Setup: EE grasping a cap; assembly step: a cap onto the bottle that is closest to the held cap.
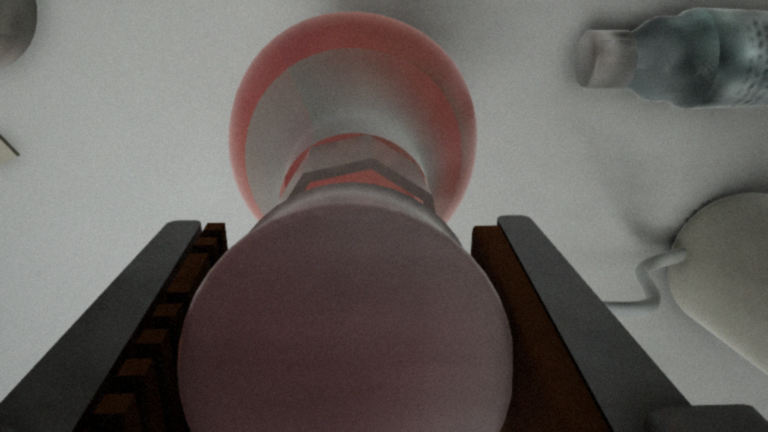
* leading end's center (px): x=351, y=309
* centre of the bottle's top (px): x=357, y=244
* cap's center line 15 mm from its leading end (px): x=349, y=347
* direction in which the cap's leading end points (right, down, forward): [-0.04, -0.09, 1.00]
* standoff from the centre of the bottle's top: 9.8 mm
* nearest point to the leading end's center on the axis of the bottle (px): x=358, y=272
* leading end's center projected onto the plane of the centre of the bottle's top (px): x=351, y=278
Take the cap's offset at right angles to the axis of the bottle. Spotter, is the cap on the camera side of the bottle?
No
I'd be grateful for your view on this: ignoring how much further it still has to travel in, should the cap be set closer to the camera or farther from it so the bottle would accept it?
closer
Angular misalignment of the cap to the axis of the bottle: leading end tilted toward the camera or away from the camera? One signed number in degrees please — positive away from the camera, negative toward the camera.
12.1
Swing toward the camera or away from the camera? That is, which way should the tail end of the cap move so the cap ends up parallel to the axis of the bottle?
away
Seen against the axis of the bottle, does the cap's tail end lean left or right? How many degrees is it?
1.1 deg left
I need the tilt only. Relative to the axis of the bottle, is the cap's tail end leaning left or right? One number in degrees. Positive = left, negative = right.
1.1
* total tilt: 12.2 deg
